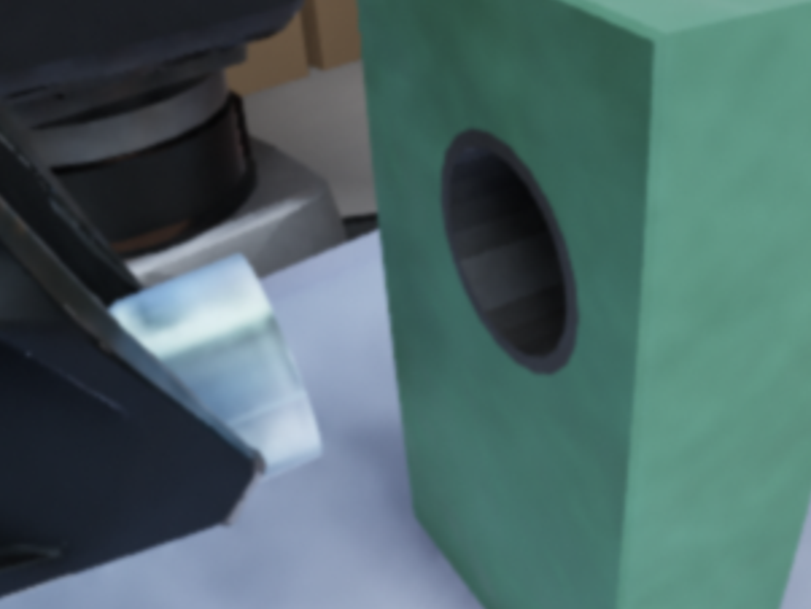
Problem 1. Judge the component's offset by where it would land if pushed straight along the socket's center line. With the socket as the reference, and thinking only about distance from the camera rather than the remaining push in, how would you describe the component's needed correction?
Closer to the camera

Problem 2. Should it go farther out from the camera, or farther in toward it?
Farther in toward the camera, 0.9 mm.

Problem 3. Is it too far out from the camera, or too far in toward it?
Too far out from the camera, 0.9 mm.

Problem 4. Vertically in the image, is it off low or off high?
Low

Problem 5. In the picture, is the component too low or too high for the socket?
It's too low in the picture.

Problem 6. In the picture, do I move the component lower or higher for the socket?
Move it higher in the picture.

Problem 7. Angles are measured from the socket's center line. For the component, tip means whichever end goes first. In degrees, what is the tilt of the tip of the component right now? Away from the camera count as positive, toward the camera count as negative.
-3°

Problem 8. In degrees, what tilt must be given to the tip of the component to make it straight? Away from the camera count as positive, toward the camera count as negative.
+3°

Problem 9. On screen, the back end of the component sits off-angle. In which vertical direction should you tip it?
Up
